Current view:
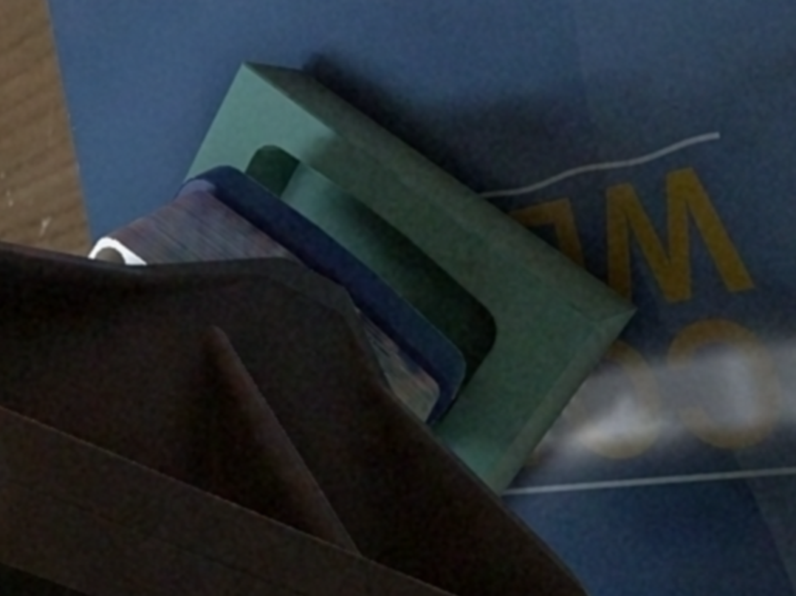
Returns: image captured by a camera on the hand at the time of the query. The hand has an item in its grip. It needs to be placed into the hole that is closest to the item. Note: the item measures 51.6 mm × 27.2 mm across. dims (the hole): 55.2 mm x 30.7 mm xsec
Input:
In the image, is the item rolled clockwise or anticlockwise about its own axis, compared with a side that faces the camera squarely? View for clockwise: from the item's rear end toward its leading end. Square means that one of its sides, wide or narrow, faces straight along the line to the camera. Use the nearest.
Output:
anticlockwise

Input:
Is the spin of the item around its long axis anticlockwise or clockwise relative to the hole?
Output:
clockwise

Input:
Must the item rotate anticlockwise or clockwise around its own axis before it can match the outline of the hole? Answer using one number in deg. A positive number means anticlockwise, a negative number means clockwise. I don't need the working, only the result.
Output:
7.9

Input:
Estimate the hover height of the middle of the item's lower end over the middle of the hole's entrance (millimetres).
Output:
10.2

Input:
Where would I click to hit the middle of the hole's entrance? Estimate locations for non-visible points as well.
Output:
(336, 289)

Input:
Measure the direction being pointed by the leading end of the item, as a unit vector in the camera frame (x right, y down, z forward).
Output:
[0.38, -0.24, 0.89]

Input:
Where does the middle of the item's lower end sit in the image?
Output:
(306, 308)

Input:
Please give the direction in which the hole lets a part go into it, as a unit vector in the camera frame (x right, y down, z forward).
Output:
[0.60, -0.03, 0.80]

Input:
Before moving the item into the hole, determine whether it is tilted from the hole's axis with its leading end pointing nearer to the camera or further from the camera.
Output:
further

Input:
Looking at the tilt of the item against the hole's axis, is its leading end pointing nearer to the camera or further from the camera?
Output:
further

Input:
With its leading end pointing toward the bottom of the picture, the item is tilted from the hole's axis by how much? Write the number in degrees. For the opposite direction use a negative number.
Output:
-14.6
